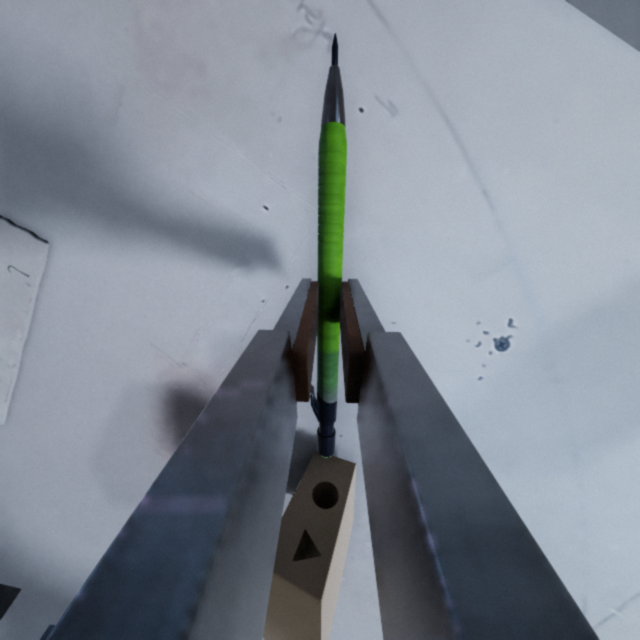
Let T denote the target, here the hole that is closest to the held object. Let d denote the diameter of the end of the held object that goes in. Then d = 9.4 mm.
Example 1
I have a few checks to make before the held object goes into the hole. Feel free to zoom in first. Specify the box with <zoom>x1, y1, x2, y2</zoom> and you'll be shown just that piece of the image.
<zoom>210, 390, 380, 560</zoom>
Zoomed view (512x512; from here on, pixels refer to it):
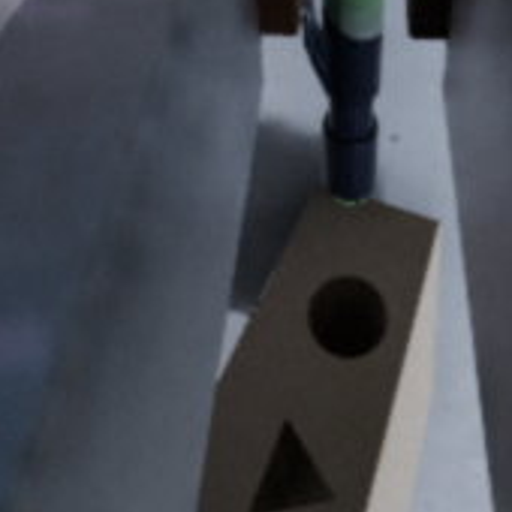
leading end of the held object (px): (349, 180)
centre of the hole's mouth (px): (347, 314)
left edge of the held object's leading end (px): (322, 179)
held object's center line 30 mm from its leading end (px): (352, 33)
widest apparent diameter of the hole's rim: 83 px
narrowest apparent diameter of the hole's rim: 79 px
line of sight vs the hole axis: 38.5°
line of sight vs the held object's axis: 40.9°
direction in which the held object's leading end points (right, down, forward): [-0.01, 0.96, 0.29]

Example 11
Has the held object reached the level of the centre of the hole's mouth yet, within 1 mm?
no
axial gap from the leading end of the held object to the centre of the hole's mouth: 20.9 mm
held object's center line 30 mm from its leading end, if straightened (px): (351, 21)
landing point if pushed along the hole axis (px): (347, 281)

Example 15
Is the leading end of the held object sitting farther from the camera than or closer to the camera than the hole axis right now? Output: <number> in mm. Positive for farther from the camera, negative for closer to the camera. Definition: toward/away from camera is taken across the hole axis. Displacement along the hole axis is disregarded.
5.7

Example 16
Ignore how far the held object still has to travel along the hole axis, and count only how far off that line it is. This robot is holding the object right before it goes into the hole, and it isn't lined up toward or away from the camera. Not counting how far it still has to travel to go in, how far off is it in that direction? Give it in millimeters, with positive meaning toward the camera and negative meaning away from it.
-5.7 mm

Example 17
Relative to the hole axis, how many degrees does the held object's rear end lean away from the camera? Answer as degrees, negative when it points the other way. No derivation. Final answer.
-5.6

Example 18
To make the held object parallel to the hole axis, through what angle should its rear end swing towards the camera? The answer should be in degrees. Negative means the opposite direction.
-5.6
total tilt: 5.7°
